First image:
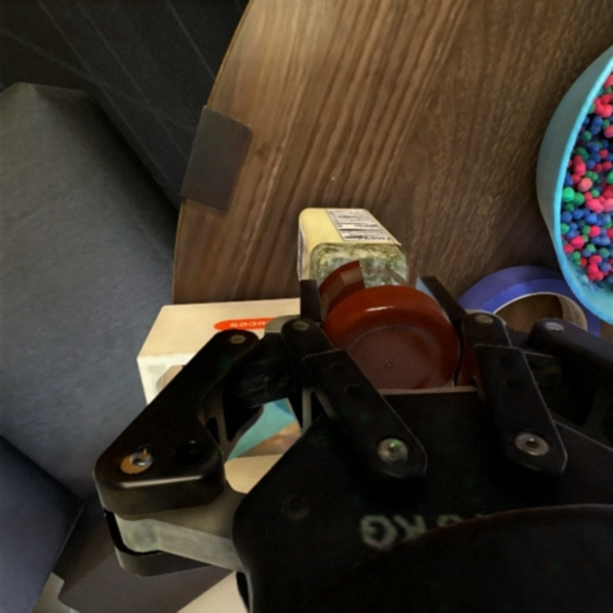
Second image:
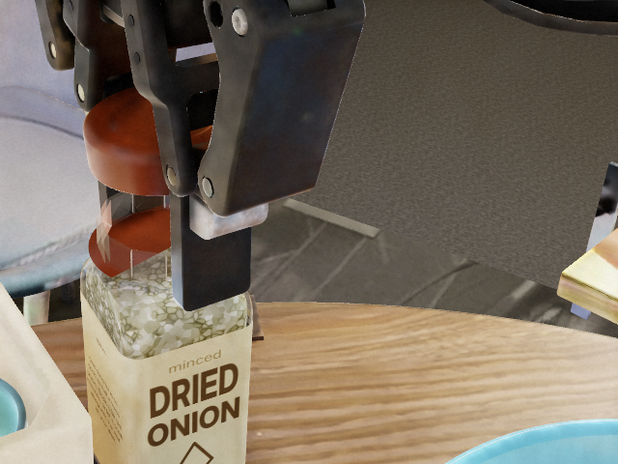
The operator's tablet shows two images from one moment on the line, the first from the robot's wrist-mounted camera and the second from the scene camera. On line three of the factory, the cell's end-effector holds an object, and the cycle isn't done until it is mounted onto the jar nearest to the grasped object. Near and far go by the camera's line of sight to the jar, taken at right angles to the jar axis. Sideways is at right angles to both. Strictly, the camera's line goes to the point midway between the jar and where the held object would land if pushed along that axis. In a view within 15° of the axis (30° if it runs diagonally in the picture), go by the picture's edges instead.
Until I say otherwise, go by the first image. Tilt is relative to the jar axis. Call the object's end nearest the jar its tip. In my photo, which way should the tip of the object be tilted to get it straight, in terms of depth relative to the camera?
Away from the camera
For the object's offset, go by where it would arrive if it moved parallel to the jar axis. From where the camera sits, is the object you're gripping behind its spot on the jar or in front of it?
In front
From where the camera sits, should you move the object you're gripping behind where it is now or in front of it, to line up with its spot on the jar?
Behind
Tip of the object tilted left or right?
Right
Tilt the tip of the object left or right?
Left
